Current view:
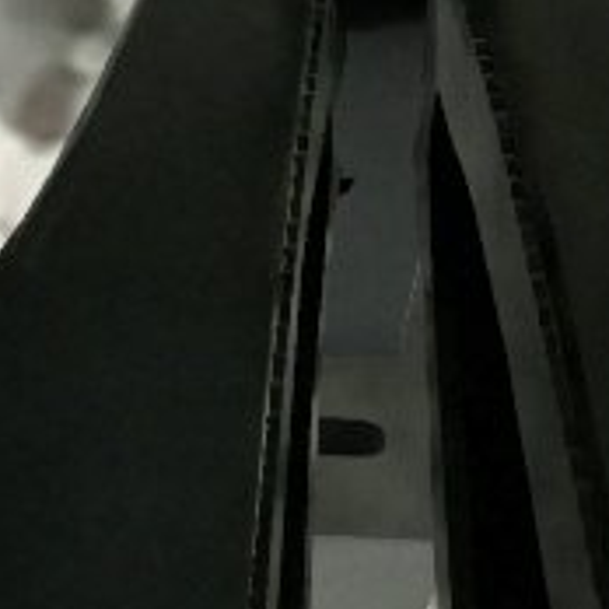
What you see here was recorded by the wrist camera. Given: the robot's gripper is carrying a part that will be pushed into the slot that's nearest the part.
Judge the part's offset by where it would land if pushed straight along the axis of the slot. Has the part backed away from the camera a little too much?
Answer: Yes

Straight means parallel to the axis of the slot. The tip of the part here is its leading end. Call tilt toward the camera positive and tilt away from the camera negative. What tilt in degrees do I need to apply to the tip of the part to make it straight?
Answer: +11°

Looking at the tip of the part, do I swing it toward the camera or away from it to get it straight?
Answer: Toward

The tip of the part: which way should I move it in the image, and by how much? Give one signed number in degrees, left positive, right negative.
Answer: 6°

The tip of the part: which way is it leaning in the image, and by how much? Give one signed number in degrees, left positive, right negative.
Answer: -6°

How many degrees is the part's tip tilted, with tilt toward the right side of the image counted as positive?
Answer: 6°
